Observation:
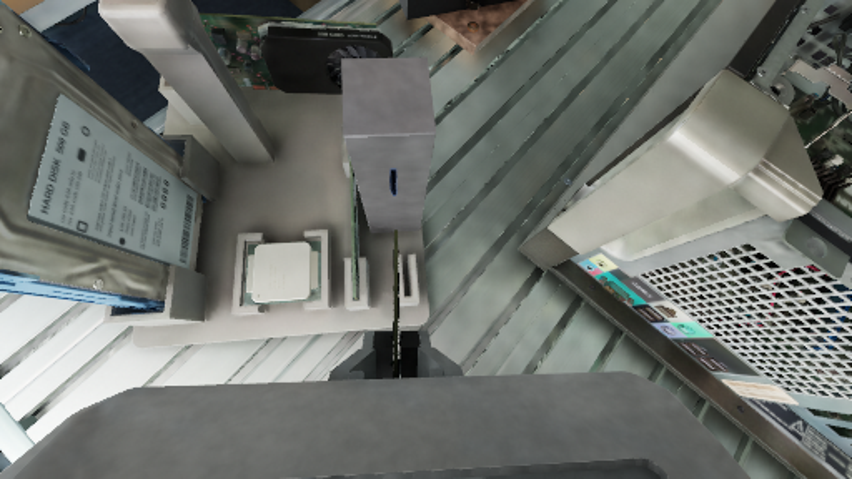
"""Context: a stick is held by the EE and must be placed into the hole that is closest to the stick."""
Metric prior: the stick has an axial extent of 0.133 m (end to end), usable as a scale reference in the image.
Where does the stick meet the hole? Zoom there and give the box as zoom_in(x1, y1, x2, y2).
zoom_in(260, 120, 540, 400)
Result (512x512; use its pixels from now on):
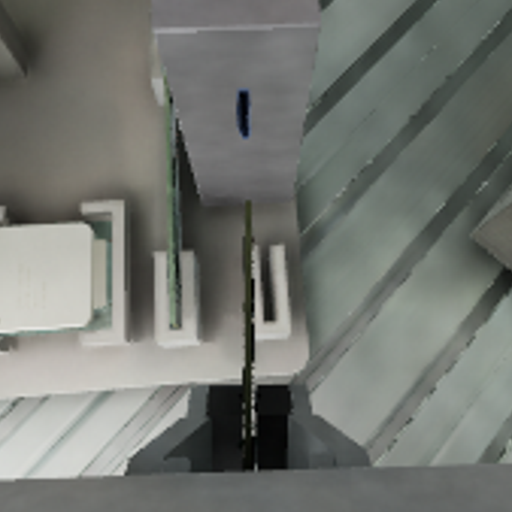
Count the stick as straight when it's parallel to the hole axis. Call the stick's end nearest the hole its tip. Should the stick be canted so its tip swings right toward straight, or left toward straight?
Left
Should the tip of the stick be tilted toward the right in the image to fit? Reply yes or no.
no
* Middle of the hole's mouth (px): (243, 116)
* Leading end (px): (249, 217)
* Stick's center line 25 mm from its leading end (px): (248, 302)
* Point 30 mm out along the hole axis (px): (250, 208)
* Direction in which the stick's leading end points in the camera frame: [-0.02, -0.96, 0.28]
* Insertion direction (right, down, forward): [-0.09, -0.95, 0.28]
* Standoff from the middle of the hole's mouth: 33.2 mm
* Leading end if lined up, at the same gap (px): (251, 218)
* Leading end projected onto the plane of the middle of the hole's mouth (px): (242, 113)
